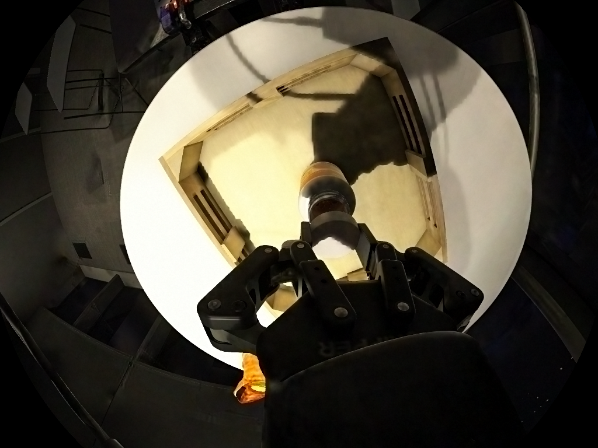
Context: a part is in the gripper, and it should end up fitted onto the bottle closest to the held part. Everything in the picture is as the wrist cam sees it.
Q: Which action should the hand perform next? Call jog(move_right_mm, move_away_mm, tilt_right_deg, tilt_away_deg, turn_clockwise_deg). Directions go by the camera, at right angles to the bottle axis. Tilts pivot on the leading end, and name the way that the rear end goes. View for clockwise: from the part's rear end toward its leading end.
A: jog(-0.2, -5.3, 1, -11, 0)
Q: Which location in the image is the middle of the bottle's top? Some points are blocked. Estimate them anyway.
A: [329, 216]
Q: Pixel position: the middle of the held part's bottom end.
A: [332, 231]
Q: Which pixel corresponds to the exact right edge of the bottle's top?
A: [349, 212]
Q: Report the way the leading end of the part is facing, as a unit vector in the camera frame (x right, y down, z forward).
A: [0.00, -0.63, 0.78]
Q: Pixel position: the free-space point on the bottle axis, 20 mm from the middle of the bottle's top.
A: [331, 227]
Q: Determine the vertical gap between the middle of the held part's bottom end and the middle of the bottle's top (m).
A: 0.0173 m
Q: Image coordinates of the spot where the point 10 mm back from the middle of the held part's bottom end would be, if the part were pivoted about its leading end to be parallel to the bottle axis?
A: [334, 238]
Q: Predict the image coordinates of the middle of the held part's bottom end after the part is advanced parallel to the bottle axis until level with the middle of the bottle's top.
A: [330, 221]
